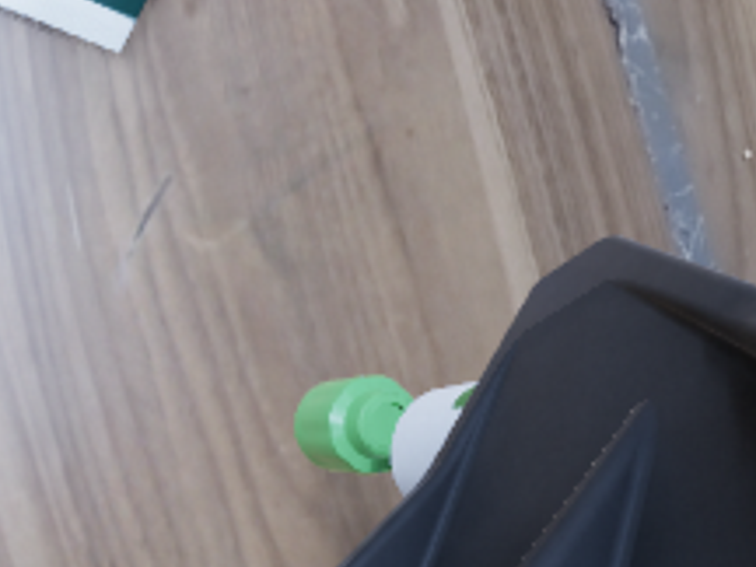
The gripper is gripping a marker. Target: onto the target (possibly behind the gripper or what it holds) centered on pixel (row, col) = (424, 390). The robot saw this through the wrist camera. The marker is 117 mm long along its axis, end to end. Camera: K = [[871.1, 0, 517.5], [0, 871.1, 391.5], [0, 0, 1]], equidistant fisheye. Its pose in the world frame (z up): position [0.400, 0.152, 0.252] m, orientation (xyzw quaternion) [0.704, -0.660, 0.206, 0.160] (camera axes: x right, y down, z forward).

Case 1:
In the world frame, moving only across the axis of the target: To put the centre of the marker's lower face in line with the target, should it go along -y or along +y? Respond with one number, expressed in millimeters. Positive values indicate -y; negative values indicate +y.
+3.6
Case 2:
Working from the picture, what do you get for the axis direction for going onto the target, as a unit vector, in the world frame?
[0.00, 0.00, -1.00]
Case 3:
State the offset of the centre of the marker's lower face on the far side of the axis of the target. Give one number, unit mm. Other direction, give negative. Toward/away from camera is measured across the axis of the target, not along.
-3.8
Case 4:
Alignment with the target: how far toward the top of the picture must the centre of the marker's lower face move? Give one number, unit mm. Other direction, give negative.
+4.4
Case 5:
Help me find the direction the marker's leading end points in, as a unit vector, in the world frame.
[-0.03, 0.01, -1.00]
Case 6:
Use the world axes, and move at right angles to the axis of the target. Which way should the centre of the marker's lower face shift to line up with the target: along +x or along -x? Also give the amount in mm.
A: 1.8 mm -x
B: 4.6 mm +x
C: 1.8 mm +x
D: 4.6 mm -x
B
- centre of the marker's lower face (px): (450, 455)
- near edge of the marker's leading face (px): (388, 455)
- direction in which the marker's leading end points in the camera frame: [-0.51, 0.07, 0.85]
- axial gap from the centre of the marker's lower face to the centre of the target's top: 30.6 mm
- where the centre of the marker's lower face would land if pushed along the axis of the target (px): (368, 451)
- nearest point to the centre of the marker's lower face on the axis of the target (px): (477, 421)
